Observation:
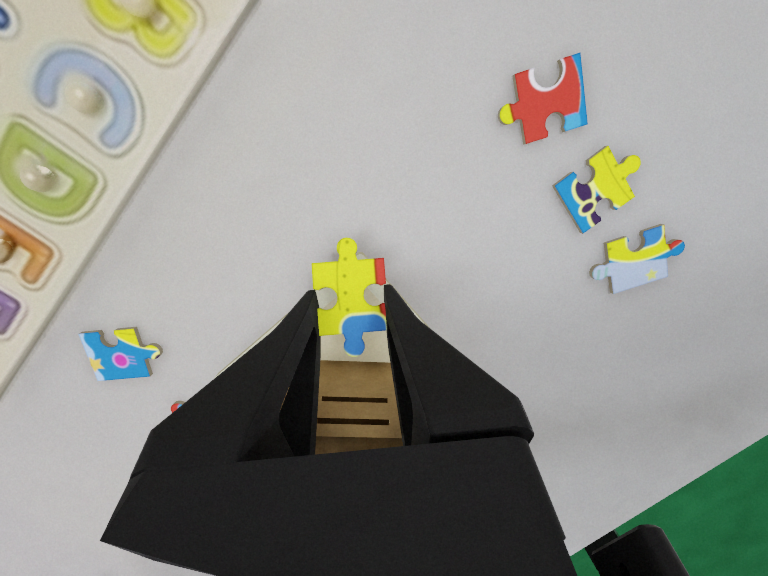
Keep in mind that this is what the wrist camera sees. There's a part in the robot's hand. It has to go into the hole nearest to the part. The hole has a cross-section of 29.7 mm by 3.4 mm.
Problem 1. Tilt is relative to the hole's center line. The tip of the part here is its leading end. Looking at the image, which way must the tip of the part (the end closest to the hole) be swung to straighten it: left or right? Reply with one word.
left
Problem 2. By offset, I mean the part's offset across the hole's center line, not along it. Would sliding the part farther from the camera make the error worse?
Yes
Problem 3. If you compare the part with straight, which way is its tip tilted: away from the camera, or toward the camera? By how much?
Toward the camera, 22.0 degrees
